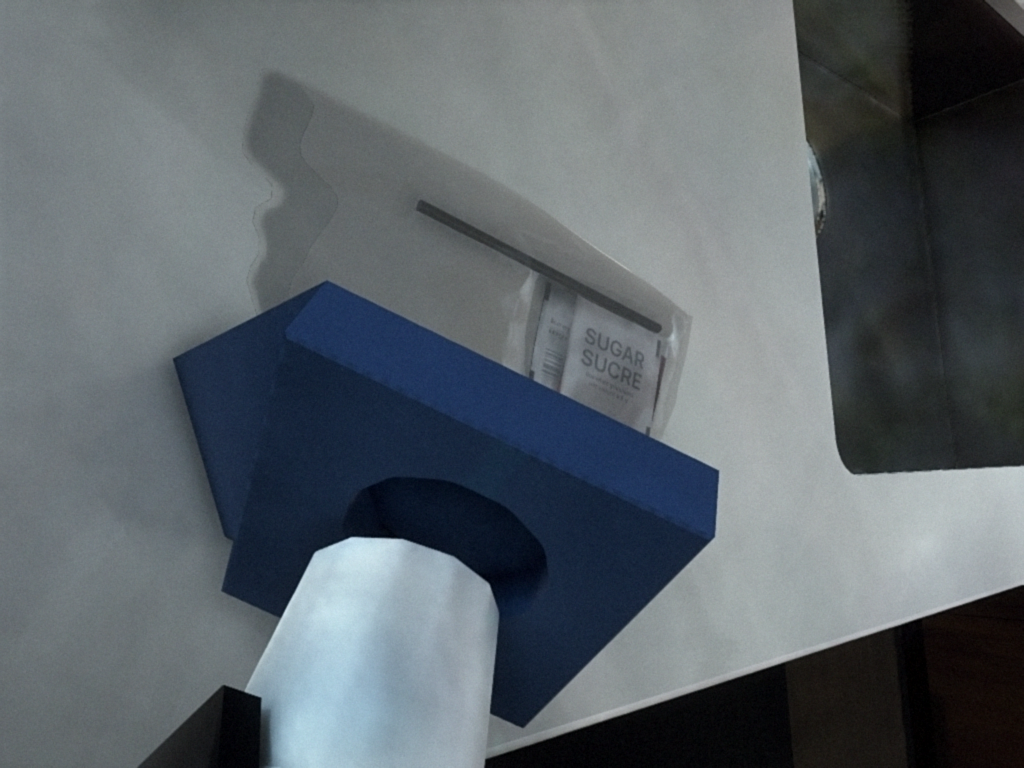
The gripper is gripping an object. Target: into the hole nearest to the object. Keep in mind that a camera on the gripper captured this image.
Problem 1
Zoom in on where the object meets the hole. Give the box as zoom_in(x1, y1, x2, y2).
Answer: zoom_in(180, 268, 680, 768)
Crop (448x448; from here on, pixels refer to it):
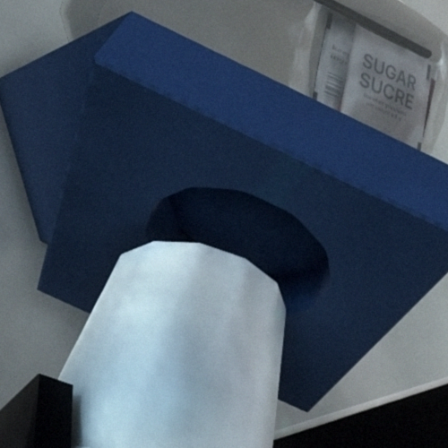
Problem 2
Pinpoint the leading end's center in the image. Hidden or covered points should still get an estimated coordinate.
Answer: (200, 288)
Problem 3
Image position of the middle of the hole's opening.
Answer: (236, 256)
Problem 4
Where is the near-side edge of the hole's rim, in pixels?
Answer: (262, 197)
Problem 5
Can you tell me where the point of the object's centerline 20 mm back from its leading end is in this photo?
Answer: (174, 380)
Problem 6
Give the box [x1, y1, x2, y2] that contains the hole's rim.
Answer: [145, 187, 330, 317]
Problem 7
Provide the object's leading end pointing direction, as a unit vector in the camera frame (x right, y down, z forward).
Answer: [0.15, -0.70, 0.70]
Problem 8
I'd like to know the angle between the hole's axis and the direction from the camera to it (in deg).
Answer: 54
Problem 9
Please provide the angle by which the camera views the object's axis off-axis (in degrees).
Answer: 62
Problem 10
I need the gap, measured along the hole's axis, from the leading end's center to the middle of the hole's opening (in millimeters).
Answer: 3
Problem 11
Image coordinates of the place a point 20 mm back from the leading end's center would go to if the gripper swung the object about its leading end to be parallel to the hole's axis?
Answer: (163, 373)
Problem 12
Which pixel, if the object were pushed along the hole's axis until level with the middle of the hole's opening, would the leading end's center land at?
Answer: (205, 277)
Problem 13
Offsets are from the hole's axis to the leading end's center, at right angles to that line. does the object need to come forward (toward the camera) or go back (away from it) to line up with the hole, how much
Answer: forward, 11 mm
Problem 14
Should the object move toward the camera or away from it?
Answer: toward
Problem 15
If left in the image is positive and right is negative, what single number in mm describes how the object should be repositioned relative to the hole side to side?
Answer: -4 mm
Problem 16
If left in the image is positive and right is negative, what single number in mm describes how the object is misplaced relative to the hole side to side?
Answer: +4 mm
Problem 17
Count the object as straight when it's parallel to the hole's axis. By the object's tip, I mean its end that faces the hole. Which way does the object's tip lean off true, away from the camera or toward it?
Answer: Toward
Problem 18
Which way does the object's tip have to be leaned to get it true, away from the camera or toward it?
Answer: Away
